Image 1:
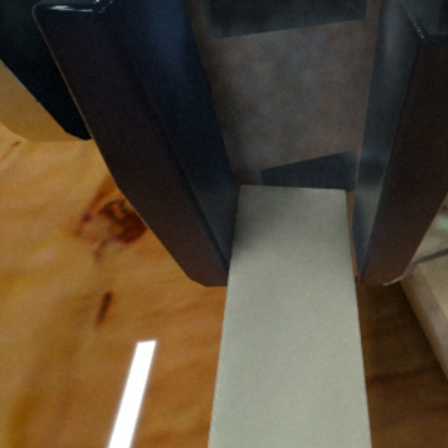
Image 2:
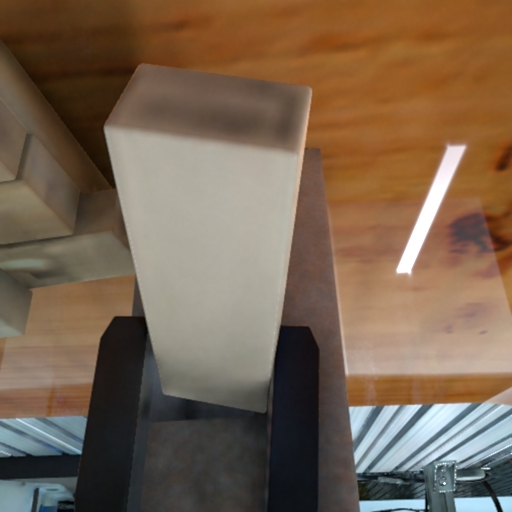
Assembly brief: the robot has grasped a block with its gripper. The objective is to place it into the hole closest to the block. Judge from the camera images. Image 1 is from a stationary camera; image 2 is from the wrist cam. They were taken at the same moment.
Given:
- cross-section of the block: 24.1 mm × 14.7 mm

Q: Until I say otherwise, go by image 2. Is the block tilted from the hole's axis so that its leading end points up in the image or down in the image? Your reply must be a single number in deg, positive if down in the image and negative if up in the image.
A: 10
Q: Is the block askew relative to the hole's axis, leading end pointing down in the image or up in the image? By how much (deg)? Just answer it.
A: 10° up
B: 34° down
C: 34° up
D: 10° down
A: D
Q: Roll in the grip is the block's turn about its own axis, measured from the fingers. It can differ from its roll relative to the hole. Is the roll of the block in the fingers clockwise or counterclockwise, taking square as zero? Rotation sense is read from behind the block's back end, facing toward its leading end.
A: clockwise
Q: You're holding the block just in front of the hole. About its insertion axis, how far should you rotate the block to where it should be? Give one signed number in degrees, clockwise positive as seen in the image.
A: -11°
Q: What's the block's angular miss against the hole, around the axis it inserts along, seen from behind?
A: 11 degrees clockwise
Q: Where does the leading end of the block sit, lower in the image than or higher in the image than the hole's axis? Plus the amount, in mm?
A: higher, 1 mm
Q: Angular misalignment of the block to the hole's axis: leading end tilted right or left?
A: left
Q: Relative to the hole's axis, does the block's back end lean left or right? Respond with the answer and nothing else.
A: right
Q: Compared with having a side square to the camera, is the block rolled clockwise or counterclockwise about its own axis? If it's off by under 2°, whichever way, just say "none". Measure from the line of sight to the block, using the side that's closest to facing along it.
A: clockwise
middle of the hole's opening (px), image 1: (309, 181)
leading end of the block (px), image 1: (291, 201)
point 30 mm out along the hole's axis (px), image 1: (345, 293)
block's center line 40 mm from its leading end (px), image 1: (289, 404)
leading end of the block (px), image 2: (220, 375)
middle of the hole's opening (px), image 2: (202, 385)
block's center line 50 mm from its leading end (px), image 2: (216, 234)
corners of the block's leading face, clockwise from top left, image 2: (178, 339), (276, 357), (266, 414), (161, 394)
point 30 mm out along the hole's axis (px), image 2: (161, 344)
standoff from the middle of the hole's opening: 4 mm
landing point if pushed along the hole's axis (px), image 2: (224, 380)
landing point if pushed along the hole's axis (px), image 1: (288, 188)
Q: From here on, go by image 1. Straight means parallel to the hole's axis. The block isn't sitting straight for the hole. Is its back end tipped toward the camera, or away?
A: Away
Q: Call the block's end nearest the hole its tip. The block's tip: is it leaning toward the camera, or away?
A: toward
